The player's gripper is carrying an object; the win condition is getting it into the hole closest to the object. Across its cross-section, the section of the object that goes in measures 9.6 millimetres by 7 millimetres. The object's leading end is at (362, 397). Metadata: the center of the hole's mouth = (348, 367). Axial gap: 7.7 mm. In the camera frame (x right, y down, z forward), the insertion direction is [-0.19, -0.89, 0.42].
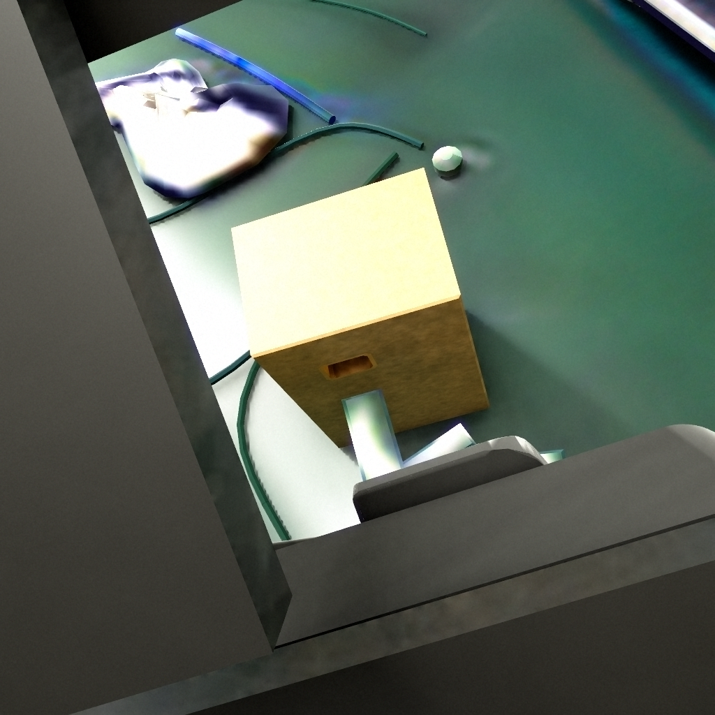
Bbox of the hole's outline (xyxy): [322, 354, 374, 379]
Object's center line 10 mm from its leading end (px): (371, 439)
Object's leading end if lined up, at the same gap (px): (355, 398)
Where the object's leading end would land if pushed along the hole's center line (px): (356, 366)
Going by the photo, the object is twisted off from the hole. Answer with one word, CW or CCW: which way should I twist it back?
CCW
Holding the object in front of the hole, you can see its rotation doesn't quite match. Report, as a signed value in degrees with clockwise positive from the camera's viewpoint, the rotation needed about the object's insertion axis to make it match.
-7 degrees
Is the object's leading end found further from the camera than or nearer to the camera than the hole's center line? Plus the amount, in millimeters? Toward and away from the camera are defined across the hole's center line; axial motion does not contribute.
1 mm further
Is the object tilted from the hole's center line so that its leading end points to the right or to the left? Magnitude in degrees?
0°
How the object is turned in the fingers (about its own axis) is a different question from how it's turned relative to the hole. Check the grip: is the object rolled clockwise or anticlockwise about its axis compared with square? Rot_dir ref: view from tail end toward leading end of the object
Clockwise
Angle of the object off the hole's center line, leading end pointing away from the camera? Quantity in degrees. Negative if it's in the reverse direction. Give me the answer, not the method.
1
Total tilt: 1°
